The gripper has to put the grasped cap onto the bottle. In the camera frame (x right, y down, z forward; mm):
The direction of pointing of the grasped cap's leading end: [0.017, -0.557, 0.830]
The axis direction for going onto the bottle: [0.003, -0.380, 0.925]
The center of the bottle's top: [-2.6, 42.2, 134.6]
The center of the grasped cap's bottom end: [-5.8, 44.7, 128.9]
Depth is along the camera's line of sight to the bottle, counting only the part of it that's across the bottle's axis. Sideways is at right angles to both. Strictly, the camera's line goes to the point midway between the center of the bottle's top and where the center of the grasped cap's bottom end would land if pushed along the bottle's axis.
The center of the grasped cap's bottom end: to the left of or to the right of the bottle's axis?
Left
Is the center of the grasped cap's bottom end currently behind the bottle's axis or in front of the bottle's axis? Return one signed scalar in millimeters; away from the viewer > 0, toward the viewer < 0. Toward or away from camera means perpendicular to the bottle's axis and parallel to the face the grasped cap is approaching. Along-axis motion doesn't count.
0.3
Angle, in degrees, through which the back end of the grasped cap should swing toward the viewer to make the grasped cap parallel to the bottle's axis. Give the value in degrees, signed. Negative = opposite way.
12
